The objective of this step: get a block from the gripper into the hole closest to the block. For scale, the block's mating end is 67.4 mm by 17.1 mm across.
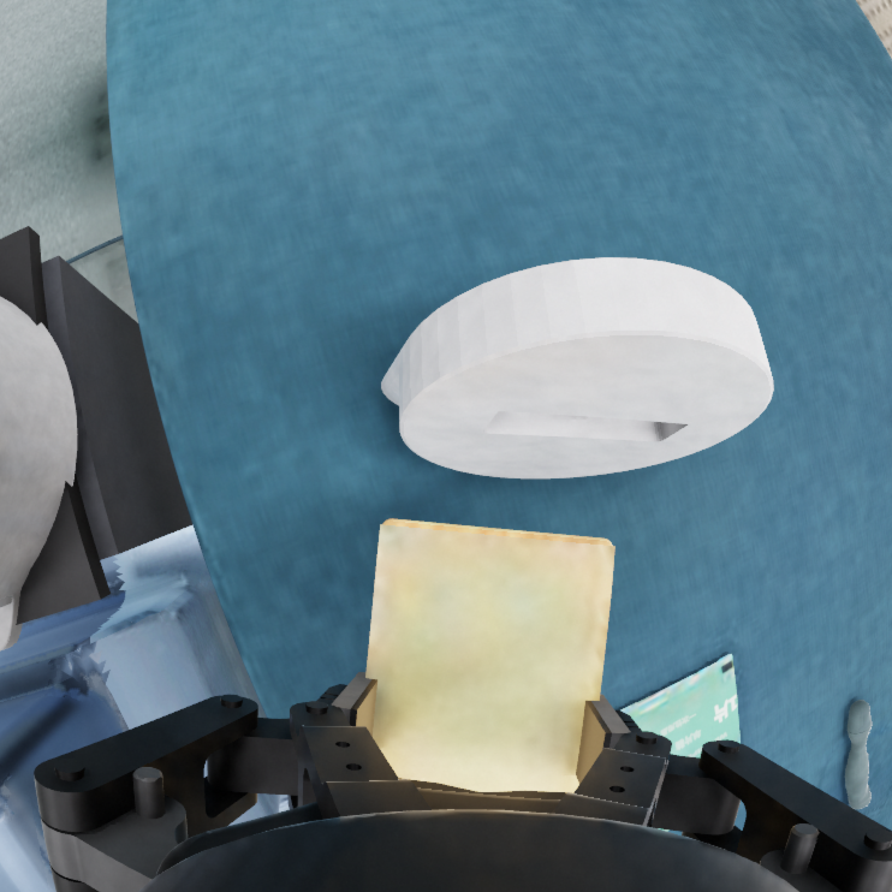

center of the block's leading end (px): (498, 527)
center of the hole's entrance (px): (589, 427)
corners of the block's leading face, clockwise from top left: (384, 514), (613, 536), (602, 539), (393, 518)
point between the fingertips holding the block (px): (477, 719)
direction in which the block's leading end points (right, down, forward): [0.10, -0.99, 0.12]
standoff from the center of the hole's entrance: 32.6 mm
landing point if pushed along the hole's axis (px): (491, 424)
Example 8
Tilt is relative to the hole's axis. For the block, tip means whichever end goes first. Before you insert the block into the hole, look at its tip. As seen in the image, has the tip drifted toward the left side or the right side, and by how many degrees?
The right side, 10 degrees
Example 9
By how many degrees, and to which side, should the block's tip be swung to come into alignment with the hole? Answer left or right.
10 degrees, left
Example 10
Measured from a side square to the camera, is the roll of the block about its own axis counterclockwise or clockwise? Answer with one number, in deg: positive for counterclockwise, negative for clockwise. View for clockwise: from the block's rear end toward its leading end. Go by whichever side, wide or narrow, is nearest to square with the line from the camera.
-1
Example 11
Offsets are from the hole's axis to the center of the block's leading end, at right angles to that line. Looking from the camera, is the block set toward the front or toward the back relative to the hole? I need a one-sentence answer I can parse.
It is set toward the front.
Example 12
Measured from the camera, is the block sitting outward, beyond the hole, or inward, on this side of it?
Inward
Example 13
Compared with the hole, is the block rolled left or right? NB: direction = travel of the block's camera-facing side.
left
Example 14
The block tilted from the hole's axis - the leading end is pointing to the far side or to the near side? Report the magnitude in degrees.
near side, 6°
